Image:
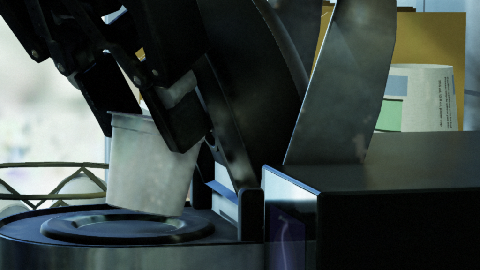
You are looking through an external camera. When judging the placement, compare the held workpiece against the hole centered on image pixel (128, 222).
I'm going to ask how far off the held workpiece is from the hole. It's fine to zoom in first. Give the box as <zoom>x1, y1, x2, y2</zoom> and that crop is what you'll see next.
<zoom>0, 40, 230, 270</zoom>
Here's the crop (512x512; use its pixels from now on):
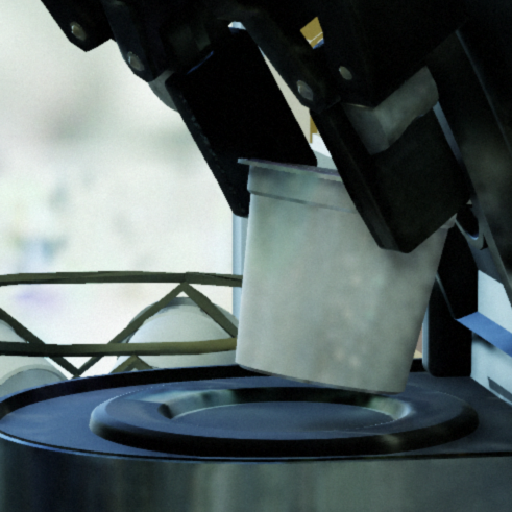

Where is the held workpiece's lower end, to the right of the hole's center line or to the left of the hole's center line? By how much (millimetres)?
7.3 mm right

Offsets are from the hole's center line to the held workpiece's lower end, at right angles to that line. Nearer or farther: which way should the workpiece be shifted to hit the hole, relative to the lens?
Farther

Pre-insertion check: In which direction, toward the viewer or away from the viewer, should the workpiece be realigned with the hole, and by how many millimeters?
Away from the viewer, 13.3 mm

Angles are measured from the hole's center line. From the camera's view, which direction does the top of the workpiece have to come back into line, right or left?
Left

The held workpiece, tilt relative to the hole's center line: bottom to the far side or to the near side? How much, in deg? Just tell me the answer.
5.5 degrees to the near side
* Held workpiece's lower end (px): (319, 379)
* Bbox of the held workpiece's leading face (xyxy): [234, 364, 403, 396]
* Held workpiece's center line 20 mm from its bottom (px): (335, 288)
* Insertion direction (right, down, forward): [-0.01, 0.99, 0.11]
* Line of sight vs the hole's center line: 80.0 degrees
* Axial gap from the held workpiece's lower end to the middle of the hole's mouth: 8.3 mm
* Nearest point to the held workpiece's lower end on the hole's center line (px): (285, 369)
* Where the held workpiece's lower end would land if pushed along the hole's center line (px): (319, 417)
